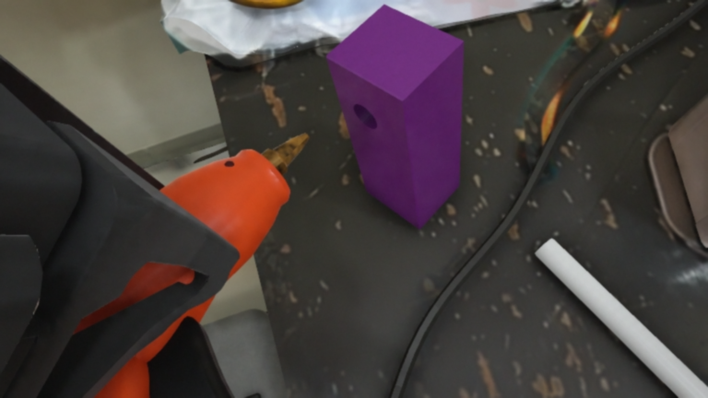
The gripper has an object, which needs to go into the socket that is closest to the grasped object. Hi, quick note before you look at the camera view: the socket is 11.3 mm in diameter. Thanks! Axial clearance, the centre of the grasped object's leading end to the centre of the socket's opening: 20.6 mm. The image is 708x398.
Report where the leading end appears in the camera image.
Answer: (306, 135)

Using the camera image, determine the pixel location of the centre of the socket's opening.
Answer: (365, 116)

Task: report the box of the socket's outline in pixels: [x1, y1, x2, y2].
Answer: [353, 104, 377, 128]

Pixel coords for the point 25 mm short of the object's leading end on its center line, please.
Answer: (252, 181)

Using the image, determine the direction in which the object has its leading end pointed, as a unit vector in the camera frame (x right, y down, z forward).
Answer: [0.68, -0.64, 0.36]

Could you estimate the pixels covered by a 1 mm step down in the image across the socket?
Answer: 2.8

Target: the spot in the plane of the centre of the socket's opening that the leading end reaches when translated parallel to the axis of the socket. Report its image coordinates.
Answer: (347, 97)

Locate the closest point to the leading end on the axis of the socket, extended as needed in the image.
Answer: (325, 155)

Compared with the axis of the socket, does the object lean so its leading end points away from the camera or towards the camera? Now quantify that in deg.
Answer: 6° away

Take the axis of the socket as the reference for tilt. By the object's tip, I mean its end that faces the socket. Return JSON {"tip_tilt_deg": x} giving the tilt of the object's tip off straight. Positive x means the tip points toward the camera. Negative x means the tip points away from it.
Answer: {"tip_tilt_deg": -6}

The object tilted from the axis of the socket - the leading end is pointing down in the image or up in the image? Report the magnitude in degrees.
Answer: 3° down

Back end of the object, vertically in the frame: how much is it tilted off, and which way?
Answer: 3°, up

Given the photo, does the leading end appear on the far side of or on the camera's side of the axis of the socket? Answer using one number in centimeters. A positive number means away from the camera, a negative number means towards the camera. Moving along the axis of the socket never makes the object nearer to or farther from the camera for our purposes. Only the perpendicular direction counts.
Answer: 0.04

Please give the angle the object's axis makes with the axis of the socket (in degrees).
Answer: 7
